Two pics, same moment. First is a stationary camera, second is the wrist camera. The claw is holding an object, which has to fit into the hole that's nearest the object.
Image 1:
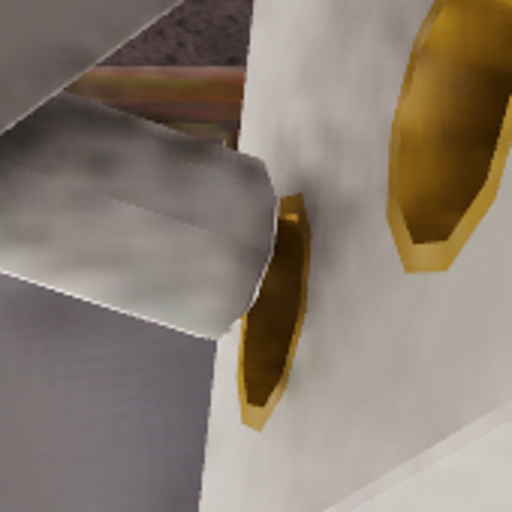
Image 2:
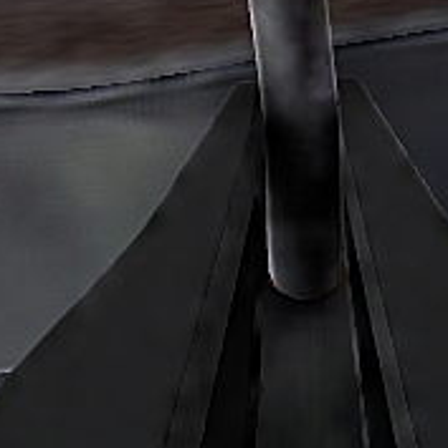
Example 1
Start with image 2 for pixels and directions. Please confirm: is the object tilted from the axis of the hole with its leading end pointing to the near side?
no

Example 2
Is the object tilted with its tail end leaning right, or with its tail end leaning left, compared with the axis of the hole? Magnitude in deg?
left, 4 deg

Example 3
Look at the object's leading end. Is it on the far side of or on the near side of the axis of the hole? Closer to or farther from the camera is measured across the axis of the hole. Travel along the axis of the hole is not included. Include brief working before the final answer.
Image 2: leading end at (305, 271), hole at (301, 268)
Image 1: leading end at (239, 251), hole at (271, 309)
Let g be the gap along the axis, d the offset away from image 2's camera, and s the offset to the right in image 2
s ≈ 0.6 mm
In image 2 it looks -0.4 mm out along the axis: 0.67 g + 0.74 d = -0.4
In image 1 it looks 2.6 mm out along the axis: 0.97 g + 0.16 d + 0.2 s = 2.6
Solving: g = 3.1 mm, d = -3.4 mm
So: near side

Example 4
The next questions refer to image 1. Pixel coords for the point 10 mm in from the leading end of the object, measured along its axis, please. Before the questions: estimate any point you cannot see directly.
(83, 200)

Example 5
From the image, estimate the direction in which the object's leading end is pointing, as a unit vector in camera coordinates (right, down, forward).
[0.89, 0.29, 0.35]

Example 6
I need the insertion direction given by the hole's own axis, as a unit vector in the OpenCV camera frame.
[0.96, 0.20, 0.20]

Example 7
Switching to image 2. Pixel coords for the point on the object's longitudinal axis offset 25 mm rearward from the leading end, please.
(300, 169)

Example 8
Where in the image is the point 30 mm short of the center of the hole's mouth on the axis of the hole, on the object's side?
(310, 124)

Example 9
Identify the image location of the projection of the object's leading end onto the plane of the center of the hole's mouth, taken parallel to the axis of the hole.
(304, 284)

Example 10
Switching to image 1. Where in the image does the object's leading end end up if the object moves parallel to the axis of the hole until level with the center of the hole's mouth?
(288, 261)
